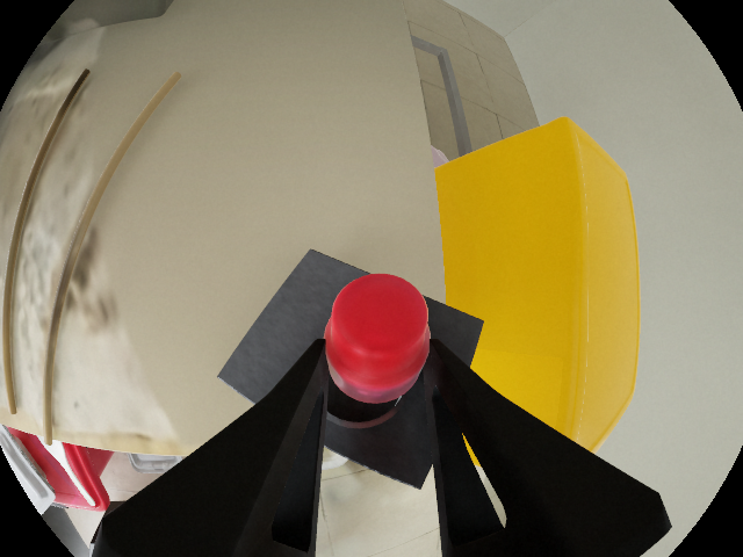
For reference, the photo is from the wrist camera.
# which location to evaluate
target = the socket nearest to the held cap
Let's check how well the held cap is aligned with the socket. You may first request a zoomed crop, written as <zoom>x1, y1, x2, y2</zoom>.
<zoom>260, 250, 470, 460</zoom>
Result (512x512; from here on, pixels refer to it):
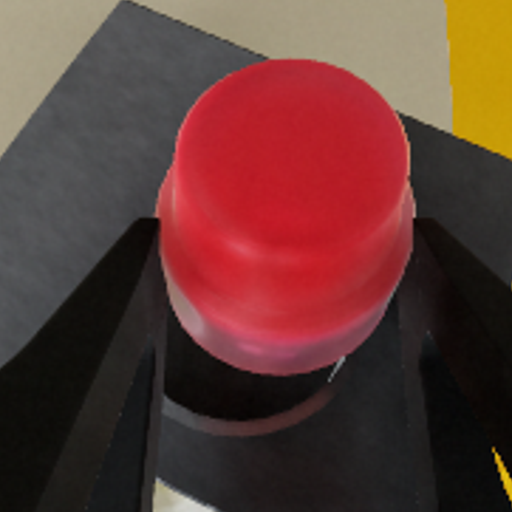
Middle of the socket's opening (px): (241, 302)
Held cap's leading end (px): (280, 263)
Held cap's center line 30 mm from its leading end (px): (292, 141)
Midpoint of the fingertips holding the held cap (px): (285, 253)
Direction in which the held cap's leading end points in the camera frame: [-0.03, 0.68, 0.74]
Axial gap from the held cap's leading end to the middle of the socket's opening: 0.004 m
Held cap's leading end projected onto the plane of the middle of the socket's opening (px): (279, 270)

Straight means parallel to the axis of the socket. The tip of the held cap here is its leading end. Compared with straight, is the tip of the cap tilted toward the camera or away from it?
The tip is tilted 8° toward the camera.

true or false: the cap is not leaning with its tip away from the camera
true

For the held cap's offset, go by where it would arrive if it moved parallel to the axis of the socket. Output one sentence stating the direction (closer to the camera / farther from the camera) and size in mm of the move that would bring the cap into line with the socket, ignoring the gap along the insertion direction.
Move it 5 mm closer to the camera.
